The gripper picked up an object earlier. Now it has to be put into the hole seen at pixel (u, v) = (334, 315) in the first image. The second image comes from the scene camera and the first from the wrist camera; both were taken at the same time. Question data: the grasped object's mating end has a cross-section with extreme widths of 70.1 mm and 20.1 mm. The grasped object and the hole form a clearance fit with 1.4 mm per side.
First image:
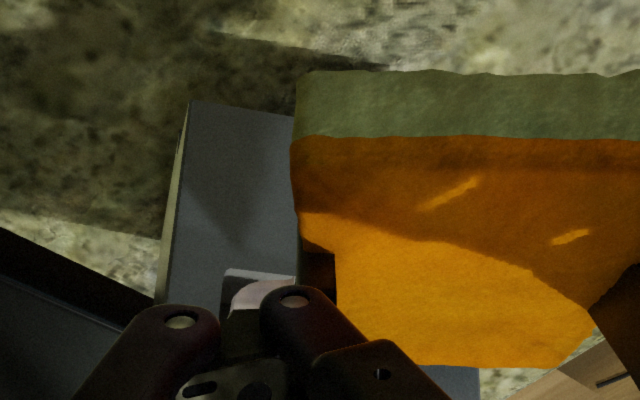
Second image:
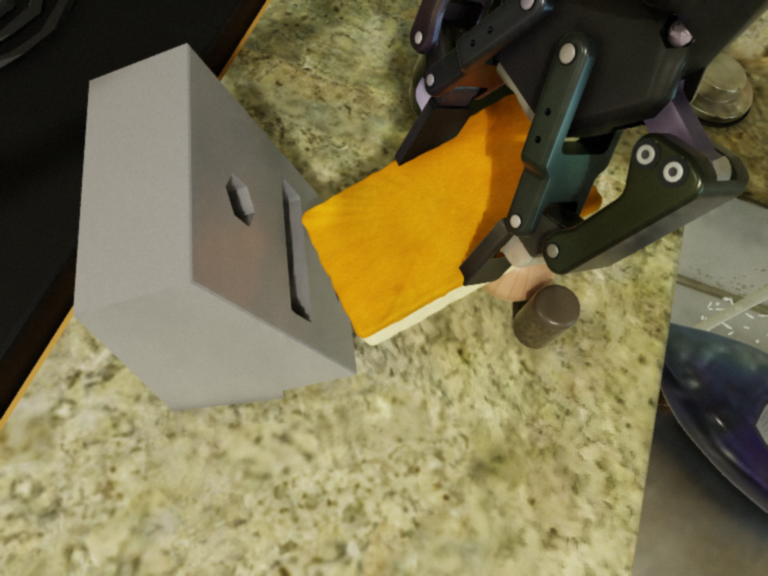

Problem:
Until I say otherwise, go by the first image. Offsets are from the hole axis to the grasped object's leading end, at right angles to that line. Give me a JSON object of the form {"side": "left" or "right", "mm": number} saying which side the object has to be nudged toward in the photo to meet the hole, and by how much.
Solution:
{"side": "left", "mm": 25.5}
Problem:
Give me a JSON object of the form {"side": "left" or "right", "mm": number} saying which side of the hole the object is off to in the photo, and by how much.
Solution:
{"side": "right", "mm": 25.5}
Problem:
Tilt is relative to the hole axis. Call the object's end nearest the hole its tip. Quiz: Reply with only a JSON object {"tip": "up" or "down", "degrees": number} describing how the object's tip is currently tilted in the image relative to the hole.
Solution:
{"tip": "down", "degrees": 3.7}
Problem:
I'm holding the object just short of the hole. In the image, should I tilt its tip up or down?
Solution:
Up
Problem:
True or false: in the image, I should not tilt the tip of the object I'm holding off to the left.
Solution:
False
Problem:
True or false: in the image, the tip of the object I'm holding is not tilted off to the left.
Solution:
True
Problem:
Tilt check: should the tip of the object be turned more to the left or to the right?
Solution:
left
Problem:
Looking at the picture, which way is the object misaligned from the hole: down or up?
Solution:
Down
